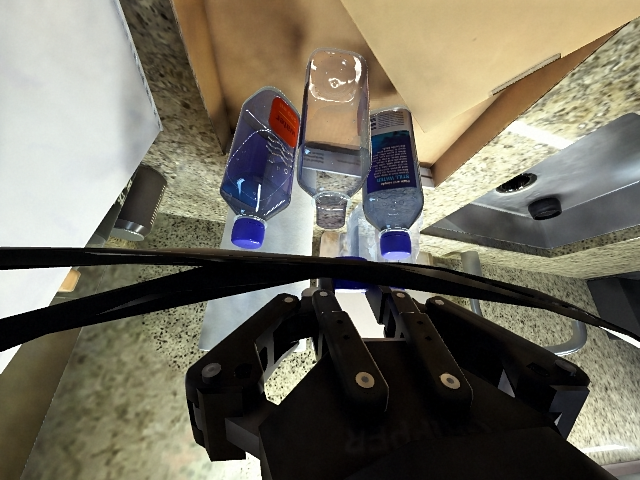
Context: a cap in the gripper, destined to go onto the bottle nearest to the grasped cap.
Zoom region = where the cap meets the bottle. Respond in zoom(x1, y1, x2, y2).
zoom(300, 210, 410, 320)
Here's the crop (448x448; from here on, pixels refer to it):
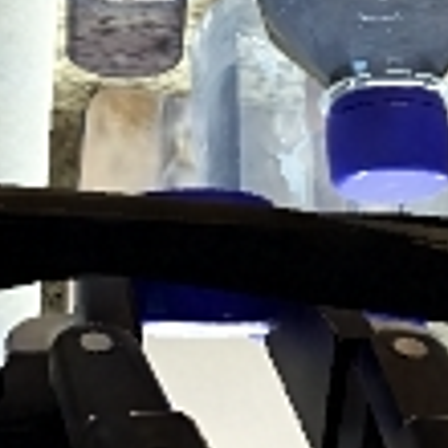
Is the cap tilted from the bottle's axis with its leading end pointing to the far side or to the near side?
Near side
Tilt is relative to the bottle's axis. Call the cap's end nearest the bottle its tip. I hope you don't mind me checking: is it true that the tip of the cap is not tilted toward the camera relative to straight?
No
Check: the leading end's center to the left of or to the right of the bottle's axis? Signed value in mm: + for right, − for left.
13.3
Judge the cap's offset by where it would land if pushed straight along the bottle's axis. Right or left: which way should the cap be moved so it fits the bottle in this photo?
left
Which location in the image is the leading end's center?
(193, 205)
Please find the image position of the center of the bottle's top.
(124, 54)
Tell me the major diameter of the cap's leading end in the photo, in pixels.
164 px
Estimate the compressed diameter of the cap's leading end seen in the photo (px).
33 px
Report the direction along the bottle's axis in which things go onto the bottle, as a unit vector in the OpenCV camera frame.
[0.04, -0.92, 0.38]
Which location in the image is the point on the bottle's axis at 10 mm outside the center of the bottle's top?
(123, 101)
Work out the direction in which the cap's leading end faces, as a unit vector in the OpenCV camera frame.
[0.02, -0.96, 0.29]
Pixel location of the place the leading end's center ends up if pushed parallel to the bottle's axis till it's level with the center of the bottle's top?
(193, 49)
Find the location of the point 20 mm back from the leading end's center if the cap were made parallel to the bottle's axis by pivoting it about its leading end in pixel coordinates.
(193, 317)
